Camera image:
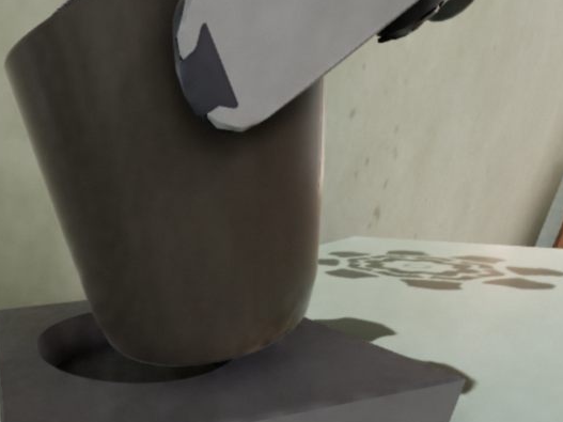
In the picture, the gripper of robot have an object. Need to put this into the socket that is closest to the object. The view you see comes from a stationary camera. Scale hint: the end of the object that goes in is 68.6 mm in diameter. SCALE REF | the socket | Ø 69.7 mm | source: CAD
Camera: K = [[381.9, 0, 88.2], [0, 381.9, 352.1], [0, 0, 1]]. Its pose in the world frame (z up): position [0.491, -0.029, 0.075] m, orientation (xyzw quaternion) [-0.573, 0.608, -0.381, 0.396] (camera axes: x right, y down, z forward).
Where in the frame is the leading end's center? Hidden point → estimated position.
[199, 313]
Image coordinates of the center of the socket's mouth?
[134, 337]
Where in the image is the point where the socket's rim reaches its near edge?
[123, 382]
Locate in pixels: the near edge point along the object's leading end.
[210, 366]
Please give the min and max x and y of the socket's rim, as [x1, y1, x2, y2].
[36, 308, 238, 383]
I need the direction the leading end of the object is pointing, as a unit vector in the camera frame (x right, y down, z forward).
[0.29, 0.83, 0.47]
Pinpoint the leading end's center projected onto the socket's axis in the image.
[134, 312]
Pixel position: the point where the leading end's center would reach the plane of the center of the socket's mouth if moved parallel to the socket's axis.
[197, 339]
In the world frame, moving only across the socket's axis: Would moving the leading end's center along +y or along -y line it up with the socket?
+y
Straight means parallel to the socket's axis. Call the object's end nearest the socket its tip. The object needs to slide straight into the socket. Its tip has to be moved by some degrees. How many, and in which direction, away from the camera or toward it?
9 degrees, toward the camera.
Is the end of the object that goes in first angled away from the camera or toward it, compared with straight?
away
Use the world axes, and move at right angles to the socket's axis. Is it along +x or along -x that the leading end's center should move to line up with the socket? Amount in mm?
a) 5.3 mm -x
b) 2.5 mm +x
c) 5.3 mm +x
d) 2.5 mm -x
c
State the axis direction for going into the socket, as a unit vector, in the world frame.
[0.00, 0.00, -1.00]
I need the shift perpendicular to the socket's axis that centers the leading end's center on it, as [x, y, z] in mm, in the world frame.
[5.3, 21.1, 0.0]
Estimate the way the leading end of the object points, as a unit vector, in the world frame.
[0.10, -0.25, -0.96]
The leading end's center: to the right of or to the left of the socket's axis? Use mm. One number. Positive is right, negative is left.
21.7
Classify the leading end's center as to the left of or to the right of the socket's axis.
right
